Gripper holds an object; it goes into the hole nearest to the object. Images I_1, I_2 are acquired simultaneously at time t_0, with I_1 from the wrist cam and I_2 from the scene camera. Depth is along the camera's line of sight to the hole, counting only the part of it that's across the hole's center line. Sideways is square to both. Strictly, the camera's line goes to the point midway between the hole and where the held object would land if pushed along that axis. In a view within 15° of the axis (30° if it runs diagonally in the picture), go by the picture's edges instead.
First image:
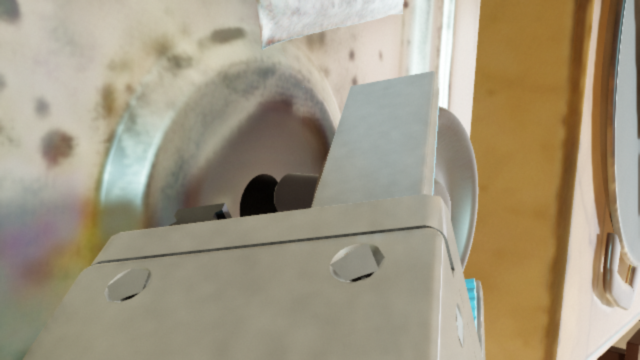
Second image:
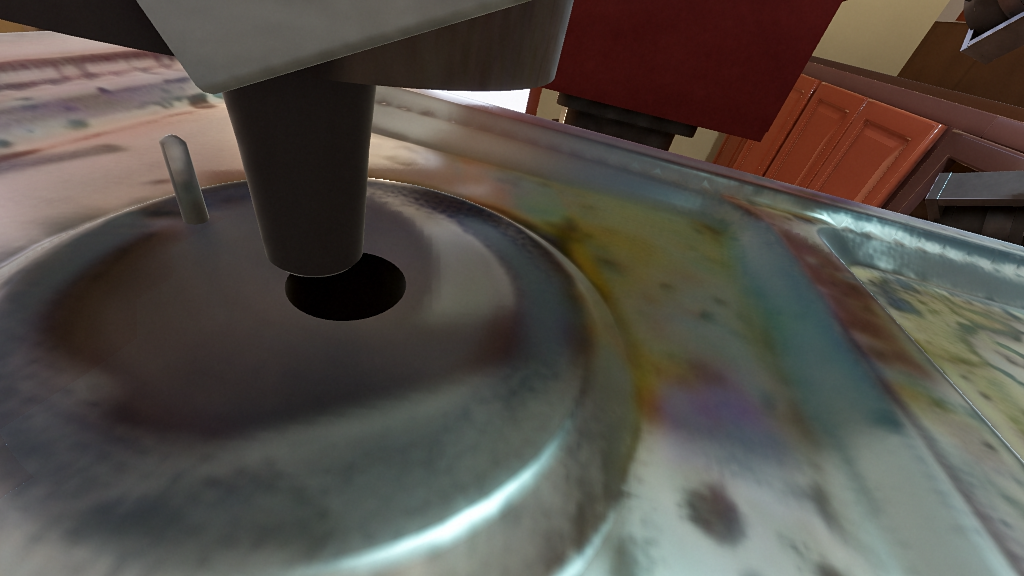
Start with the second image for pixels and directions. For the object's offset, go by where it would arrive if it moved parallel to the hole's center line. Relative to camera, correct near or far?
Far
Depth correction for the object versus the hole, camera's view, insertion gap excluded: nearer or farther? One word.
farther
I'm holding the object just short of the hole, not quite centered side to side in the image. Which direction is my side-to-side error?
Leftward.
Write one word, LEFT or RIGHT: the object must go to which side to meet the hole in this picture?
RIGHT
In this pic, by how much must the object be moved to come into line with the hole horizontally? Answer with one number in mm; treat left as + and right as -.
-4.9 mm
